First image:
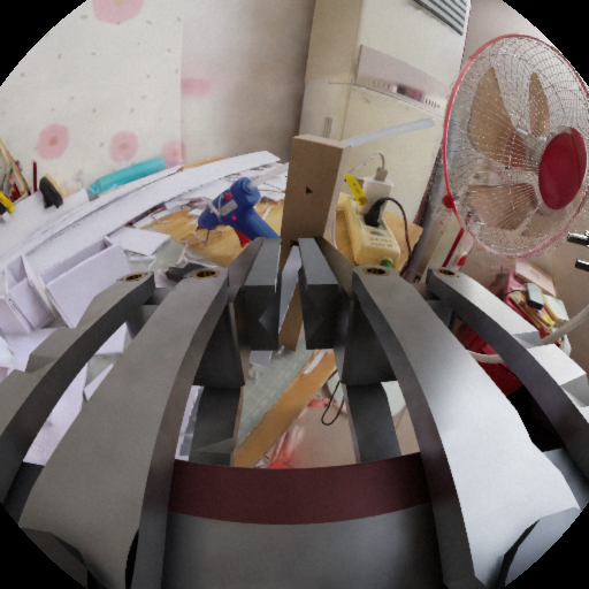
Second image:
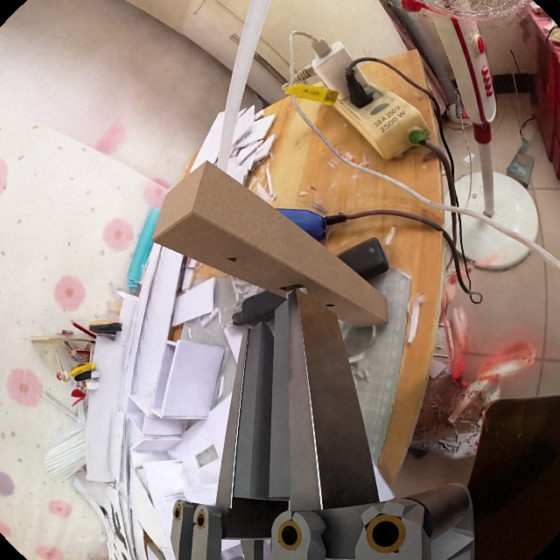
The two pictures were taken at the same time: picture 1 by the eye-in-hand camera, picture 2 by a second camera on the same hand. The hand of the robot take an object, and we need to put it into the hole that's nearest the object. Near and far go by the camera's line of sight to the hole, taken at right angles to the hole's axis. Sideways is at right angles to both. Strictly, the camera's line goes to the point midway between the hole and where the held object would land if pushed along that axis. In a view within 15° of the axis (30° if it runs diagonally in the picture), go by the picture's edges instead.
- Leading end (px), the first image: [300, 248]
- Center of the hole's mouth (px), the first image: [298, 246]
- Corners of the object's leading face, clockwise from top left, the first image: [293, 245], [308, 248], [308, 252], [293, 248]
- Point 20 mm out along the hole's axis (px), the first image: [283, 265]
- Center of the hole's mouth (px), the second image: [292, 287]
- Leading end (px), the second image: [295, 290]
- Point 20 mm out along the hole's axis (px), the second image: [290, 335]
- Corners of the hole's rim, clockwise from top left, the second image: [278, 287], [299, 283], [306, 287], [285, 291]
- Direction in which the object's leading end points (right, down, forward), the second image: [-0.20, -0.95, 0.25]
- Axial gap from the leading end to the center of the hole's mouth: 2 mm
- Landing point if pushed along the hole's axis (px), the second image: [295, 286]
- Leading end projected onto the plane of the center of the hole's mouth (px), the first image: [301, 247]

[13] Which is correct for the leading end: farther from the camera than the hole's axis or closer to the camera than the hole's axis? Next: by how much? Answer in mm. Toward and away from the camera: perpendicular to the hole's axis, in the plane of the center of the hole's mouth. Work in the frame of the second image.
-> Closer, 1 mm

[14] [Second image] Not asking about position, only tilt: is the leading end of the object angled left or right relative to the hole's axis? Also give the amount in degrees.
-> Left, 14°

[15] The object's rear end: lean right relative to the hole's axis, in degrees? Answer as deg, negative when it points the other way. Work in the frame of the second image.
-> 14

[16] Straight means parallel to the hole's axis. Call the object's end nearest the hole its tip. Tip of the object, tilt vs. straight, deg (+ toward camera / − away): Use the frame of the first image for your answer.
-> 9°

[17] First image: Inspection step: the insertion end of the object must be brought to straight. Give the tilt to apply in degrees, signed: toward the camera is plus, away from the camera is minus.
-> -9°
